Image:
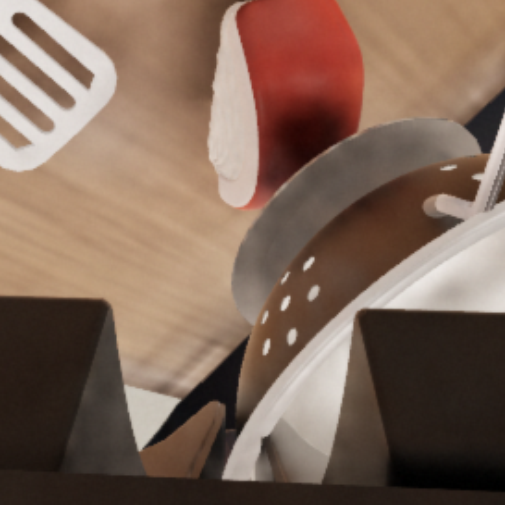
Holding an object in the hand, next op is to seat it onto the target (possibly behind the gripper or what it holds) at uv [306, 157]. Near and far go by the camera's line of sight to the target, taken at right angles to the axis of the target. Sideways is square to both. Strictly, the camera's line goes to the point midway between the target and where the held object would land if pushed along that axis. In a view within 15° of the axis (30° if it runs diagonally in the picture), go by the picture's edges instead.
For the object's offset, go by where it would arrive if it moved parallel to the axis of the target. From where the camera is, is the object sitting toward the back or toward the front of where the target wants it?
back
